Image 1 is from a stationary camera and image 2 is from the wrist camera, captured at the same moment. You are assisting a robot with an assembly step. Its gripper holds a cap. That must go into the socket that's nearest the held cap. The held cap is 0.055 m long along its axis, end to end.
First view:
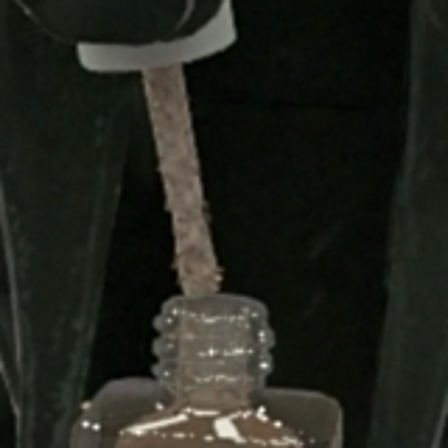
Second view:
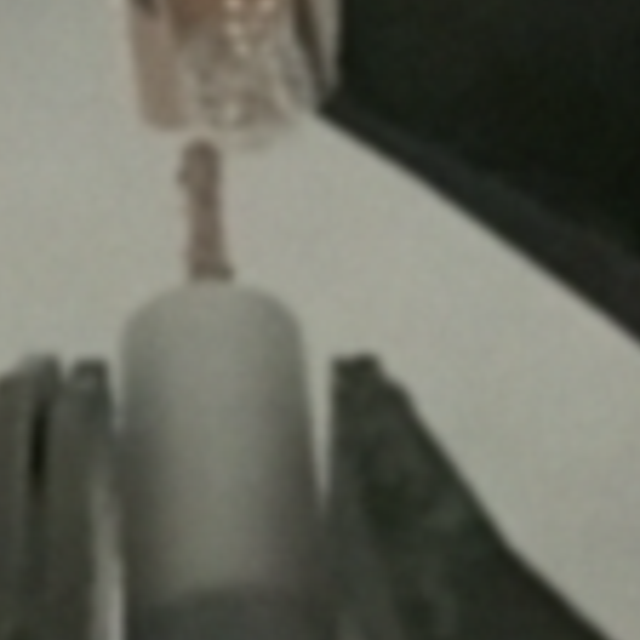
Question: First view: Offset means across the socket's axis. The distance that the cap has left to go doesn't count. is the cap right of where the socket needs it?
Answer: no
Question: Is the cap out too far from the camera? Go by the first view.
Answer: No
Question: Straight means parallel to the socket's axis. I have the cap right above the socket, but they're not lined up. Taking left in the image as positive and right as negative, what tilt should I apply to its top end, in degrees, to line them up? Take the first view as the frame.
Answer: -11°
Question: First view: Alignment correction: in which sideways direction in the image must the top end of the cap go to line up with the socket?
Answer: Right
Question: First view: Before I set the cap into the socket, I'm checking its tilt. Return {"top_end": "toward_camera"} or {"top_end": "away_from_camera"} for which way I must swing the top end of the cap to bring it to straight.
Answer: {"top_end": "away_from_camera"}
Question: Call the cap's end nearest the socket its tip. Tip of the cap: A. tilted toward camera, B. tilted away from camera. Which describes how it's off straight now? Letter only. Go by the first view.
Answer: B
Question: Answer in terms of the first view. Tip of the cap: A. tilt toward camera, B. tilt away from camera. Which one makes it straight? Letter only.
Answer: A
